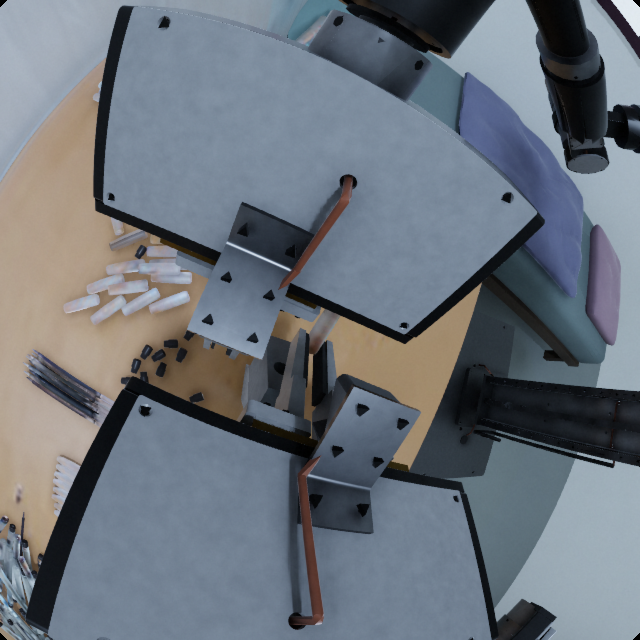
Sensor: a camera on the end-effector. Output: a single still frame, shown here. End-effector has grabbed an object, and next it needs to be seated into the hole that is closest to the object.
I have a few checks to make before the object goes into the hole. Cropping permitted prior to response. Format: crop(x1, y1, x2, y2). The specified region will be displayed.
crop(260, 290, 370, 400)
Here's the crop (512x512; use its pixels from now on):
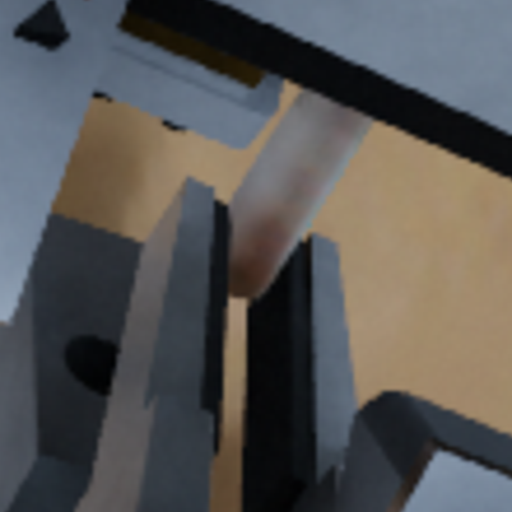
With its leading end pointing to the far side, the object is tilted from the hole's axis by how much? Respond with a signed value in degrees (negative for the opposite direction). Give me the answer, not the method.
-6.9
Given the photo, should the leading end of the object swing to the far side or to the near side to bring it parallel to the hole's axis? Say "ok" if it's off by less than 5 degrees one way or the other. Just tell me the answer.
Far side
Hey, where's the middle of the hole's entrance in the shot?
[103, 366]
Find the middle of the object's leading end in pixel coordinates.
[226, 281]
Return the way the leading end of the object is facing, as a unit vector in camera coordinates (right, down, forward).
[-0.51, 0.81, 0.29]
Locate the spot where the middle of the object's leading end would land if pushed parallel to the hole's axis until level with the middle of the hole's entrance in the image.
[155, 397]
